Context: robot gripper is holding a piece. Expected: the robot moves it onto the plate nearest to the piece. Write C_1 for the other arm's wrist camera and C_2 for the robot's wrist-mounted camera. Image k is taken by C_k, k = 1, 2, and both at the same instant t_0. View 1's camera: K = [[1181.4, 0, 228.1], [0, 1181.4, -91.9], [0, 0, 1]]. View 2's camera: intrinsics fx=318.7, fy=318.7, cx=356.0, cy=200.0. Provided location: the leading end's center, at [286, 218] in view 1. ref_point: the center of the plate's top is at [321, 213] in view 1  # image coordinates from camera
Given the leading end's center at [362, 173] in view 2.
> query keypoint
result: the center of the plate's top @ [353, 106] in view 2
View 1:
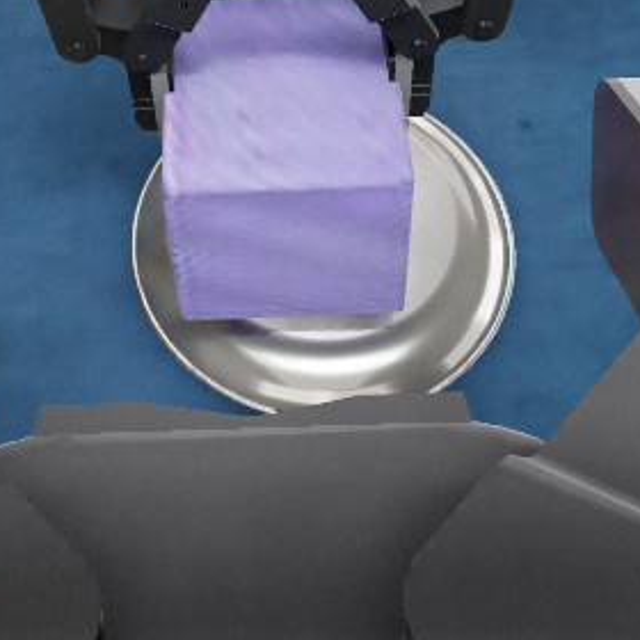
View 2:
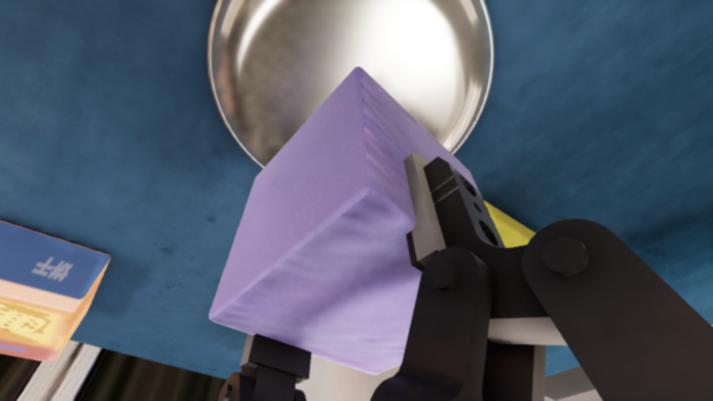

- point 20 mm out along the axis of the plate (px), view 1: [322, 181]
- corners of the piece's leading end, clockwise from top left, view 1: [183, 135], [378, 126], [404, 313], [181, 323]
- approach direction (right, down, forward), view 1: [0.03, 0.74, 0.68]
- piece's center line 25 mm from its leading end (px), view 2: [365, 210]
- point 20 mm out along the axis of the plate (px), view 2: [355, 126]
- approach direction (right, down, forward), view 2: [-0.04, -0.66, 0.75]
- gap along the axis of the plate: 24.8 mm
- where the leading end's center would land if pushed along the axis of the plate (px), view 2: [360, 145]
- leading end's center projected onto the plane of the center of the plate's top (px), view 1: [286, 257]
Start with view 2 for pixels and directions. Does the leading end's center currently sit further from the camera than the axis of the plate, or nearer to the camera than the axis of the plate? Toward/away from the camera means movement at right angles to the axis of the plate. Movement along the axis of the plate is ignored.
further
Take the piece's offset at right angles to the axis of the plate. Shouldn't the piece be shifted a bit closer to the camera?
Yes
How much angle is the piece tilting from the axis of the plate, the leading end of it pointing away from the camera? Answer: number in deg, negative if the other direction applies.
-0.3
